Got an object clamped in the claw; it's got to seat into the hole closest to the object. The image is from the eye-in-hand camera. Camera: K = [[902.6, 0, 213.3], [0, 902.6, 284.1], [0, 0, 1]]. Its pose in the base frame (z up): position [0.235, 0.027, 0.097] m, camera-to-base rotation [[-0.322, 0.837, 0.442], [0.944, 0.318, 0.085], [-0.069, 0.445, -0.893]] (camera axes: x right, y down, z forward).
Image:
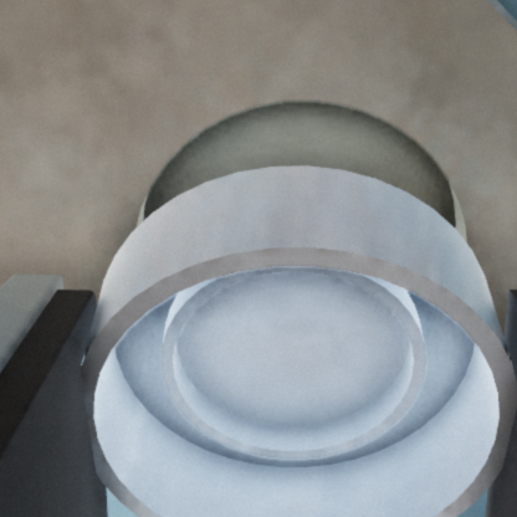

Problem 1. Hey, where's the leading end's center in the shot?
(291, 330)
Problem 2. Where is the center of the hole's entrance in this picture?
(298, 263)
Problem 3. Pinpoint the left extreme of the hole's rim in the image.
(134, 267)
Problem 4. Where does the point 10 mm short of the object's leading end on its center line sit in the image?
(292, 410)
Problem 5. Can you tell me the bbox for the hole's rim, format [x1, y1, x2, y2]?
[133, 100, 466, 401]
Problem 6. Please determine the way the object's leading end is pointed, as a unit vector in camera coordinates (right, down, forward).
[0.06, -0.60, 0.80]
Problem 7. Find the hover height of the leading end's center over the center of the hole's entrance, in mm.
18.8 mm
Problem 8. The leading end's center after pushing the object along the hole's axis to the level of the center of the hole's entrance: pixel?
(289, 243)
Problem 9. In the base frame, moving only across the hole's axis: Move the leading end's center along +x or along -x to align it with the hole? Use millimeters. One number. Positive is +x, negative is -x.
1.9
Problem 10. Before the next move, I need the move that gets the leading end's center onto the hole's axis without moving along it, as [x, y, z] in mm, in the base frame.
[1.9, 1.6, 0.0]
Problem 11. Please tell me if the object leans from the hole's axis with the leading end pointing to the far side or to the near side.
Near side
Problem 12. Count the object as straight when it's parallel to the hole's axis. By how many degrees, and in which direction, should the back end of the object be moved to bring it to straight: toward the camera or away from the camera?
10.2°, toward the camera
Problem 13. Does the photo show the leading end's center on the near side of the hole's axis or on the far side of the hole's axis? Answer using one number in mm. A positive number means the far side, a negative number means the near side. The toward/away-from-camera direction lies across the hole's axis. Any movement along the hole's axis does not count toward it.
-2.3
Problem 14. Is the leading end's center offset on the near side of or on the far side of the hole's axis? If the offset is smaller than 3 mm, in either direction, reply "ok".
ok
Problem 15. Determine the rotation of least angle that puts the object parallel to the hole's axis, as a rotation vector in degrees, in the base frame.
[4, -9, 0]
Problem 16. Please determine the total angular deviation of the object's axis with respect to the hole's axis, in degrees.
10.2°
